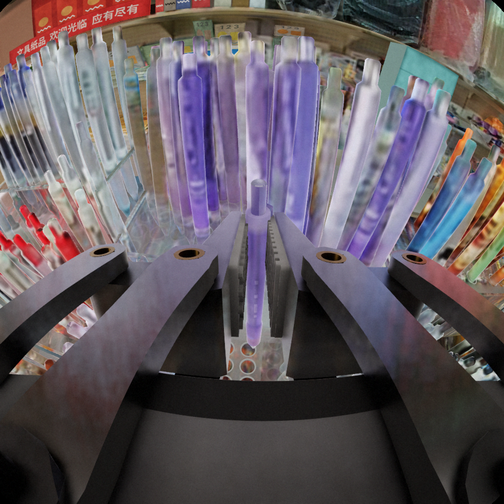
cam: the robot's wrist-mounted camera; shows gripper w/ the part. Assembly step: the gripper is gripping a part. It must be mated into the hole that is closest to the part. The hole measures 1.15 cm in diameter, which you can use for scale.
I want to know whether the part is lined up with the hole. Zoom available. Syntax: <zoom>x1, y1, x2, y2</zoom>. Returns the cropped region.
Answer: <zoom>200, 300, 300, 400</zoom>
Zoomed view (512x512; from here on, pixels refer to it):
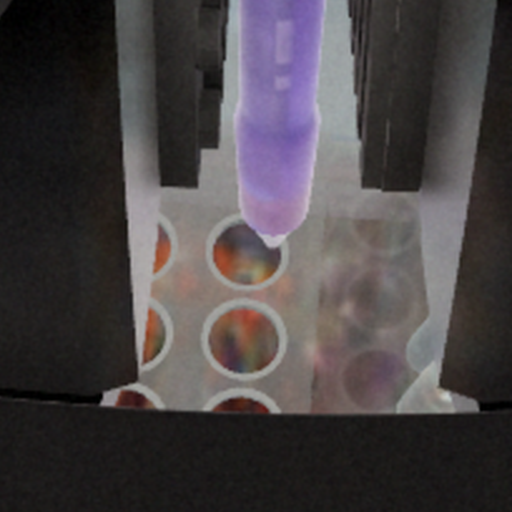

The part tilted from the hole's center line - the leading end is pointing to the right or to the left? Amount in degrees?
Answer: 4° right

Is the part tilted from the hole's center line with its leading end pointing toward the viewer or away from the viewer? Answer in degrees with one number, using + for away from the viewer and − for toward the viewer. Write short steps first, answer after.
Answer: If it were straight, the part would be seen about 16° from end-on
It's seen about 23° from end-on
Its top leans 23 - 16 = 7° away from the viewer, so its leading end points toward the viewer
Answer: -7

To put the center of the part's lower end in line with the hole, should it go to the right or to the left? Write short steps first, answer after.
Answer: Leading end at (272, 245), hole at (247, 251)
Gap along the axis ≈ 4.4 mm
Pushed straight in, it lands at (270, 251)
Its miss has a component of 22.7 px to the right
Scale that way ≈ 6.08 px/mm
Offset = 22.7 / 6.08 = 3.7 mm
Answer: Left

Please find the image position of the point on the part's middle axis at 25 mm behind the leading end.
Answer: (274, 179)

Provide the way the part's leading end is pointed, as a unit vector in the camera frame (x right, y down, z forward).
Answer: [-0.01, 0.71, 0.70]

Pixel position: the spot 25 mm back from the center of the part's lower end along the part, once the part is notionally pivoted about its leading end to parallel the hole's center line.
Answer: (284, 199)

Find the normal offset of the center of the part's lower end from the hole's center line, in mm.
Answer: 3.8

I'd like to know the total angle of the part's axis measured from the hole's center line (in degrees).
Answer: 8
